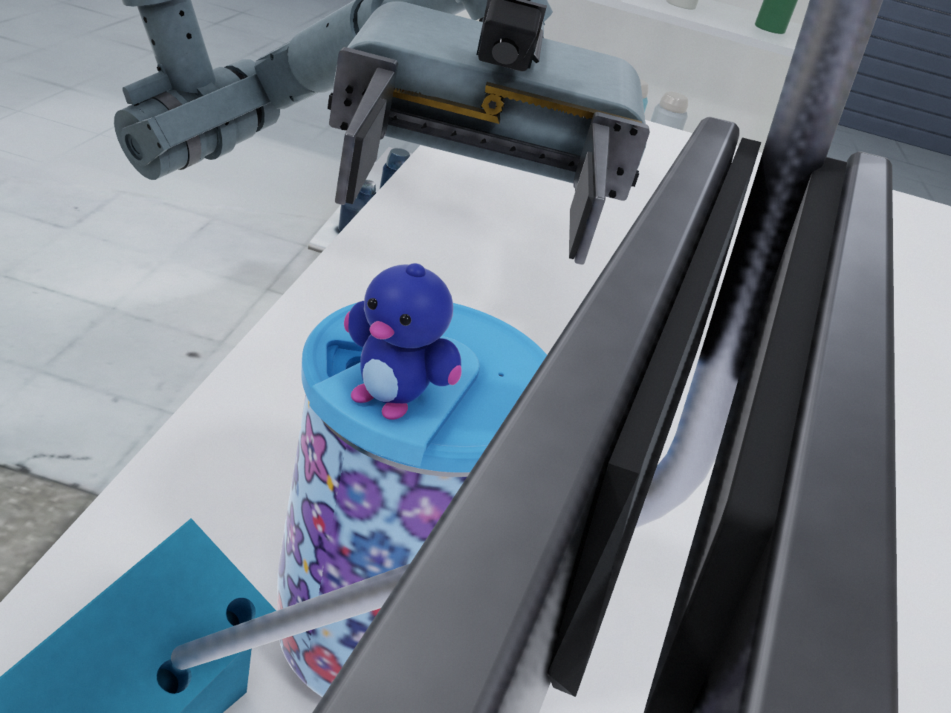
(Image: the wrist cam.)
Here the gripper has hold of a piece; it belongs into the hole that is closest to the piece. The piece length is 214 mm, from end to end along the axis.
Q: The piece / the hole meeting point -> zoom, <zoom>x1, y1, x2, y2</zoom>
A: <zoom>120, 593, 240, 713</zoom>
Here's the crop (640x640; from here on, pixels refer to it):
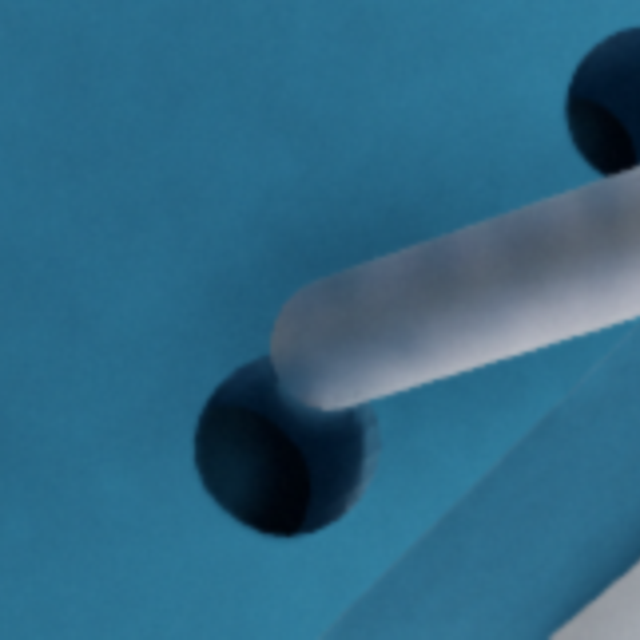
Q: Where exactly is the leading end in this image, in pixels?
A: x=330, y=344
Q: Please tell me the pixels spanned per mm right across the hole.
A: 20.2
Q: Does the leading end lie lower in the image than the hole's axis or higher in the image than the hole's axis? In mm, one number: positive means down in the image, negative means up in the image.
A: -1.4
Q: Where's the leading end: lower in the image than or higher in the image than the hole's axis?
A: higher
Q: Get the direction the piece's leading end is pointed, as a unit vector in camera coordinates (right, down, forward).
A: [-0.63, 0.40, 0.67]
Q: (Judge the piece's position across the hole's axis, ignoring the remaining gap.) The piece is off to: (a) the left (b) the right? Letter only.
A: a
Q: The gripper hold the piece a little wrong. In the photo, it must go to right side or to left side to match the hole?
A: Right side
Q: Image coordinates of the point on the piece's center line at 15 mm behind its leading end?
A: x=469, y=286
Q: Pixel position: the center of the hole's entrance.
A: x=288, y=444
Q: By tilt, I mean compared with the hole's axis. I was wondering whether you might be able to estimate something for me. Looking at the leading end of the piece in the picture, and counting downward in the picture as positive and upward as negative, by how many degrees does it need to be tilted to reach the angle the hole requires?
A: -3°
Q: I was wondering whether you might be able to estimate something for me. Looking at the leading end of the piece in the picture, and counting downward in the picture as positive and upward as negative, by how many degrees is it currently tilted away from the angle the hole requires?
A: +3°
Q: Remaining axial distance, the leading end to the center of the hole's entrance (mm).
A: Can't tell exactly from nearly end-on: roughly 7 to 36 mm. A side view would help.
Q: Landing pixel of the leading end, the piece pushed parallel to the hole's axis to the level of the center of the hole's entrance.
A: x=244, y=412
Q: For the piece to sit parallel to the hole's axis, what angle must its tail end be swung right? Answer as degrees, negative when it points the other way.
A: -13
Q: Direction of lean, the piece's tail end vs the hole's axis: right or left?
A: right
